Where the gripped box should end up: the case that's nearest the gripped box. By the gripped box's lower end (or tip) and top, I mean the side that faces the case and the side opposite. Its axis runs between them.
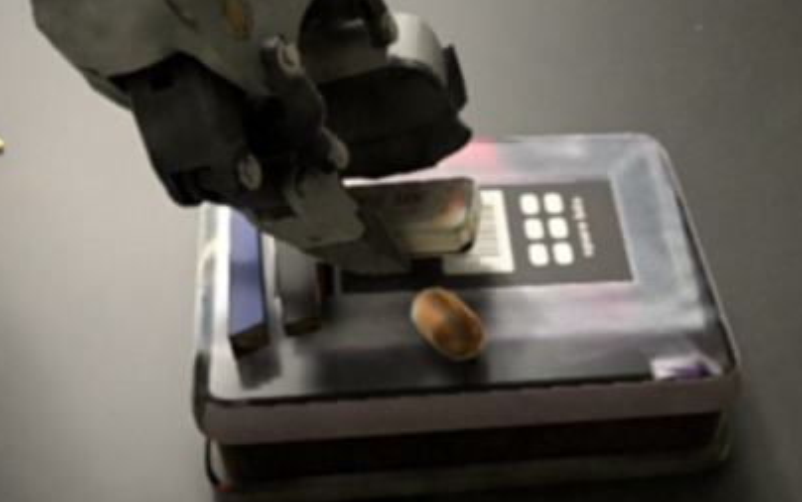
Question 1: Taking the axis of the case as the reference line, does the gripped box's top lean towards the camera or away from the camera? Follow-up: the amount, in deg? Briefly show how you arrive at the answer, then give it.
Lower end at (397, 232)
10 mm back along its center line: (387, 208)
If it were straight, that would be at (395, 210)
The difference has a component of 2.6 px away from the camera
At about 2.4 px/mm, that's 2.6 / 2.4 = 1.1 mm
Its top leans asin(1.1 / 10) = 6° that way, so its lower end points towards the camera
Answer: Away, 6°
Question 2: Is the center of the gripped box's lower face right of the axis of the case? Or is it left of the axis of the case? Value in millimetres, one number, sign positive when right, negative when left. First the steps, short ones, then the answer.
Lower end at (397, 232), case at (462, 253)
Gap along the axis ≈ 9.4 mm
Pushed straight on, it lands at (398, 251)
Its miss has a component of 63.9 px left
Scale that way ≈ 3.15 px/mm
Offset = 63.9 / 3.15 = 20.3 mm
Answer: -20.3
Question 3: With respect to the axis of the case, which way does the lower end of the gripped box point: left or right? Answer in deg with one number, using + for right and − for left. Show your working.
Lower end at (397, 232)
10 mm back along its center line: (387, 208)
If it were straight, that would be at (395, 210)
The difference has a component of 7.9 px left
At about 3.3 px/mm, that's 7.9 / 3.3 = 2.4 mm
Its top leans asin(2.4 / 10) = 14° that way, so its lower end points right
Answer: +14
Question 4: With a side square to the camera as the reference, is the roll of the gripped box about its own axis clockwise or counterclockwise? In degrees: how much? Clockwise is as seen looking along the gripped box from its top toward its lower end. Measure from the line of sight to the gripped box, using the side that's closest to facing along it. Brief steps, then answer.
Across its lower end, its midline runs from (315, 236) to (480, 227)
Square to the camera, that would run from (314, 263) to (477, 201)
So it's rolled about 26° clockwise
Answer: Clockwise, 26°
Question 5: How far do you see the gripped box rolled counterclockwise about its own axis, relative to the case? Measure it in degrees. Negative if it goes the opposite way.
-13
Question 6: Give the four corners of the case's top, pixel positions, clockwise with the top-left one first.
(213, 146), (675, 130), (735, 370), (196, 405)
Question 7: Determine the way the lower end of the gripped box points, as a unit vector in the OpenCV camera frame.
[0.17, 0.64, 0.75]
